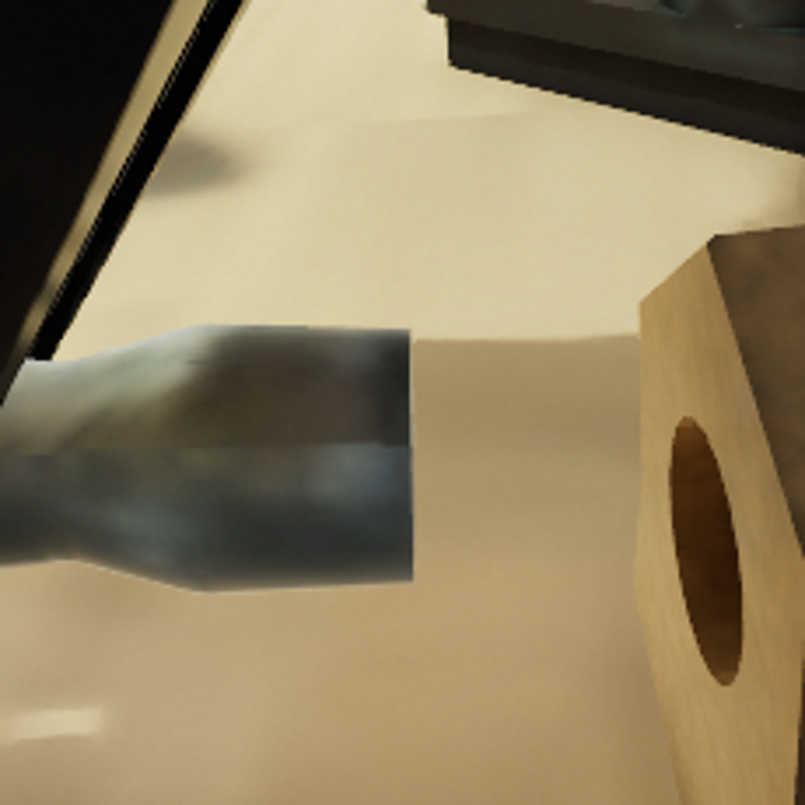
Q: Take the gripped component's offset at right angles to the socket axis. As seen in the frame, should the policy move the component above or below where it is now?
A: Below
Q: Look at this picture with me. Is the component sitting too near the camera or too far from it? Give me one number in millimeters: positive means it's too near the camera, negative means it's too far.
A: +5.4 mm
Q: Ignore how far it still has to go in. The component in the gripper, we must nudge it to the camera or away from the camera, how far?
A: Away from the camera, 5.4 mm.
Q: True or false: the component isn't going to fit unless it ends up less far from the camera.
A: False
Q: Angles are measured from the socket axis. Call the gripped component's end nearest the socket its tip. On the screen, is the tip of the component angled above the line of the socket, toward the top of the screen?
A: No
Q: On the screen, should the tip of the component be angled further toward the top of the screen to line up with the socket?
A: Yes
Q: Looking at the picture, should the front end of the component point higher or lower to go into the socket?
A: higher
